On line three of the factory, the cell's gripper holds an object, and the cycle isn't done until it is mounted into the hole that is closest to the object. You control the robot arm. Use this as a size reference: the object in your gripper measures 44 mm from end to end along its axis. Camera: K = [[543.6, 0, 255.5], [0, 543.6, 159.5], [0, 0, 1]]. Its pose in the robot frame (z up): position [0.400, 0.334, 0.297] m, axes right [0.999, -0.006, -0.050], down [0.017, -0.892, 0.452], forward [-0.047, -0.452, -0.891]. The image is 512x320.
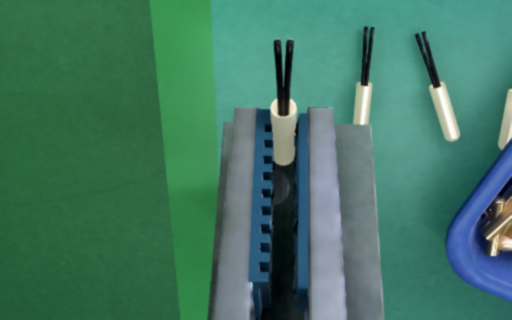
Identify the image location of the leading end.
(283, 158)
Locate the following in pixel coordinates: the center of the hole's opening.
(269, 187)
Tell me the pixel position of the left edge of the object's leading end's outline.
(272, 158)
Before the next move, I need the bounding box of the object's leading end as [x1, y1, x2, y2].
[272, 148, 294, 167]
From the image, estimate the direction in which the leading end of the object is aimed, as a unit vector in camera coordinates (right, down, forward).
[0.04, 0.49, 0.87]
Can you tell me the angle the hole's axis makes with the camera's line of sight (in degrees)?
26 degrees
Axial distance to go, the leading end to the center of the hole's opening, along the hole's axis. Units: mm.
13 mm
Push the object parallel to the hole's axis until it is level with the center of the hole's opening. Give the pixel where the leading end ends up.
(282, 180)
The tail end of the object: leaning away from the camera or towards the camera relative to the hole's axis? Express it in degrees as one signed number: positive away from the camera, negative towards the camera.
1
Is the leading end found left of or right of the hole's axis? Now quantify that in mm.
Right, 4 mm
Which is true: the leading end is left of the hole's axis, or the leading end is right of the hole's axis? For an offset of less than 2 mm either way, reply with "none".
Right
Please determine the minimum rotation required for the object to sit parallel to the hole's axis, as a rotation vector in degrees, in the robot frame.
[1, 0, 0]
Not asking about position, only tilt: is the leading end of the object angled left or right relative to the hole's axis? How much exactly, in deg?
Right, 1 degree
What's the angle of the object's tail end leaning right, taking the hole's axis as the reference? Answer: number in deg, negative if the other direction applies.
-1
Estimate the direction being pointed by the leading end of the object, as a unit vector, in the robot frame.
[0.01, -0.83, -0.56]
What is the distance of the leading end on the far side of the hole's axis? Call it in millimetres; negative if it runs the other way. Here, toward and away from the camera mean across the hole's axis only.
2
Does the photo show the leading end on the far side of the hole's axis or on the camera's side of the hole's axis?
Far side
